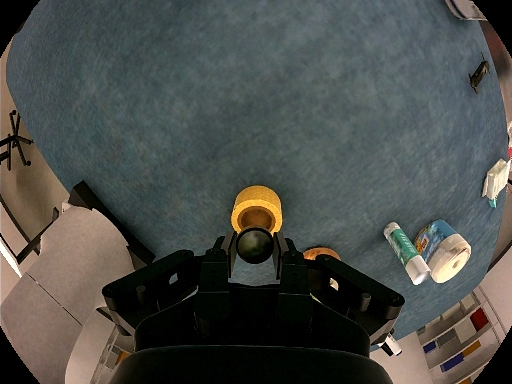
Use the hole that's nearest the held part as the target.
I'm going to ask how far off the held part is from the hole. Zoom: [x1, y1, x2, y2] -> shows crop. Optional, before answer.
[180, 180, 300, 300]
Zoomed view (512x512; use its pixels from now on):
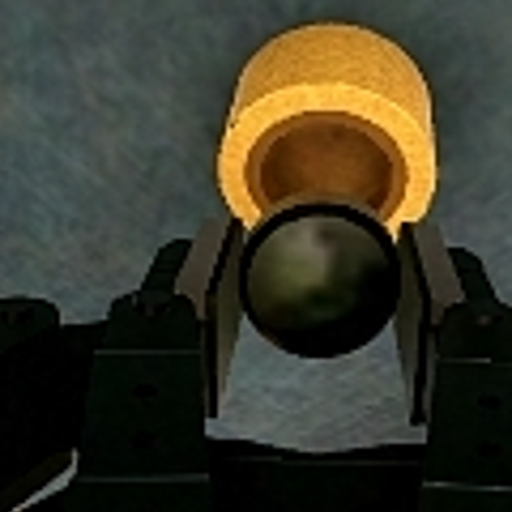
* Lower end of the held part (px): [319, 263]
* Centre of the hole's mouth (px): [326, 178]
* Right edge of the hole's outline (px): [392, 184]
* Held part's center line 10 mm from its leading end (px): [318, 277]
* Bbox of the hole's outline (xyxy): [259, 123, 392, 229]
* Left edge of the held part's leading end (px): [243, 255]
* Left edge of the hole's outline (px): [259, 172]
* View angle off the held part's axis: 15°
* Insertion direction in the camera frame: [0.06, -0.46, 0.88]
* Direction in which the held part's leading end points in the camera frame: [0.02, -0.01, 1.00]
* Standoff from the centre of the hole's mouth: 40.3 mm
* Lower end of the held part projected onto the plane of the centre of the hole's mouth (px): [330, 147]
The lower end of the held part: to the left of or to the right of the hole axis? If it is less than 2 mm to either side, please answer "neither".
neither
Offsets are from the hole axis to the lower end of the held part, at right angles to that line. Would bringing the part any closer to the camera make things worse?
Yes
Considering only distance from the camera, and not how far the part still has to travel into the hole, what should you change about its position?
Move it farther from the camera
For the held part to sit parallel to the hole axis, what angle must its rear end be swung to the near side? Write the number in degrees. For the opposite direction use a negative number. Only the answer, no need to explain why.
-27
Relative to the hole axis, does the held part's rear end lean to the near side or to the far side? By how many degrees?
Near side, 27°
